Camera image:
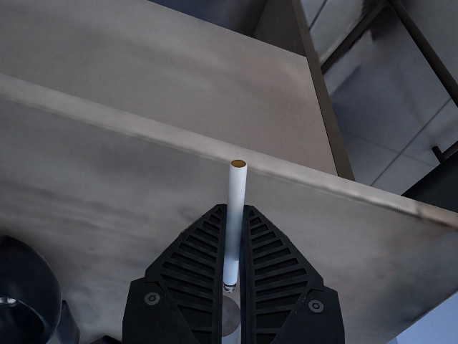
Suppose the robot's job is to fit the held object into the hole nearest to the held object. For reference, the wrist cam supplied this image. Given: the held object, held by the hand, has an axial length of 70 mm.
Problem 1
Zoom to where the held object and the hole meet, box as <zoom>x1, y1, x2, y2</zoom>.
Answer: <zoom>180, 234, 290, 344</zoom>
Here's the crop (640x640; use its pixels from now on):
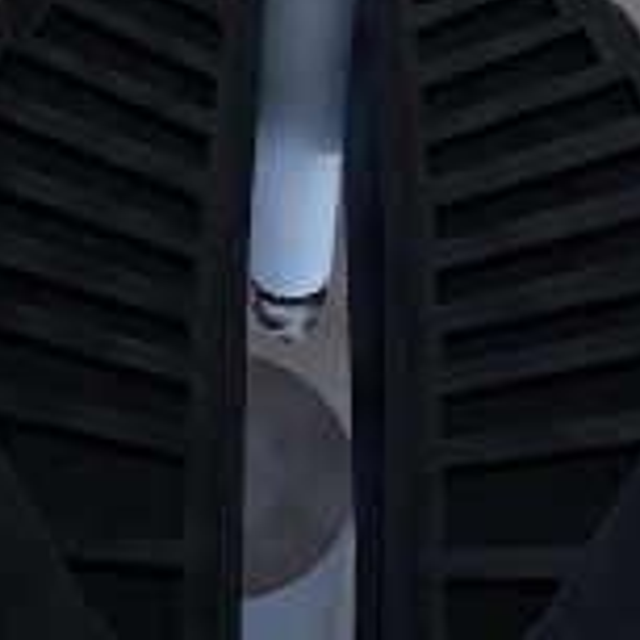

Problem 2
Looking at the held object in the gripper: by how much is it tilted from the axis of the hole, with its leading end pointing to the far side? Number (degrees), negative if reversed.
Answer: -8

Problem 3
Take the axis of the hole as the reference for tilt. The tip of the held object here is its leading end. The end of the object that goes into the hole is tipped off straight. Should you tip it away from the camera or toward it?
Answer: away

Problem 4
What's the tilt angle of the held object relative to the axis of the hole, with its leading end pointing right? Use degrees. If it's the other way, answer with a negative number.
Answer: 1

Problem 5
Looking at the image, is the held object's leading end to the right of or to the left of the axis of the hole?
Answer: right
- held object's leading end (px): [284, 326]
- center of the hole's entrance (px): [222, 471]
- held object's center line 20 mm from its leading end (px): [298, 147]
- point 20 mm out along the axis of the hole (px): [232, 345]
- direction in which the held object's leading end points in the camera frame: [-0.05, 0.83, 0.55]
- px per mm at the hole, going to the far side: 10.8
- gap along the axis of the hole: 23.0 mm
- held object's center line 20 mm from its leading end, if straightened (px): [300, 178]
